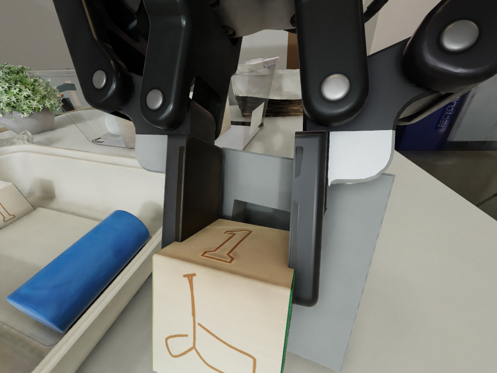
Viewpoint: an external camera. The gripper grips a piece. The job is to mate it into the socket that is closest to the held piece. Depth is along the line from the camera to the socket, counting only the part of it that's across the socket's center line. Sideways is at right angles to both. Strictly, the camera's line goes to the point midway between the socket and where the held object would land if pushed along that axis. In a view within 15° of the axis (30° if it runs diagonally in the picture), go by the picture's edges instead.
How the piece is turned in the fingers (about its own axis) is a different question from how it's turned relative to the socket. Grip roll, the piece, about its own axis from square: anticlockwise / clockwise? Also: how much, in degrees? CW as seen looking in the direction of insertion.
Clockwise, 3°

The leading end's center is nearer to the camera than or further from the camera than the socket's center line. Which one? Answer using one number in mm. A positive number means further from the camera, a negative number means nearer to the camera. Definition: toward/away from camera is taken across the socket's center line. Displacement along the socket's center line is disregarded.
+5.7

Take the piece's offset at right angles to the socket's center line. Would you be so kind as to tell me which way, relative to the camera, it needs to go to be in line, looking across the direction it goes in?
Toward the camera

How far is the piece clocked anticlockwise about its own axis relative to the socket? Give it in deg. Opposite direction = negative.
+4

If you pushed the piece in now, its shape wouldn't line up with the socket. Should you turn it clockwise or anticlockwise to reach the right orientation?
Turn it clockwise.

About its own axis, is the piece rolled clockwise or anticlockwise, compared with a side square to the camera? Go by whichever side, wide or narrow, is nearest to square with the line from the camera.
Anticlockwise
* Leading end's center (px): [252, 266]
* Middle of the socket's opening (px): [267, 249]
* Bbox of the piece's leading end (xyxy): [210, 217, 301, 317]
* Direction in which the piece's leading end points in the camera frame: [0.30, -0.13, 0.95]
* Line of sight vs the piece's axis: 33°

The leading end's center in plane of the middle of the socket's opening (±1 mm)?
No
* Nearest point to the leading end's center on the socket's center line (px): [264, 256]
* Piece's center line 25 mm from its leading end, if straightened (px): [220, 318]
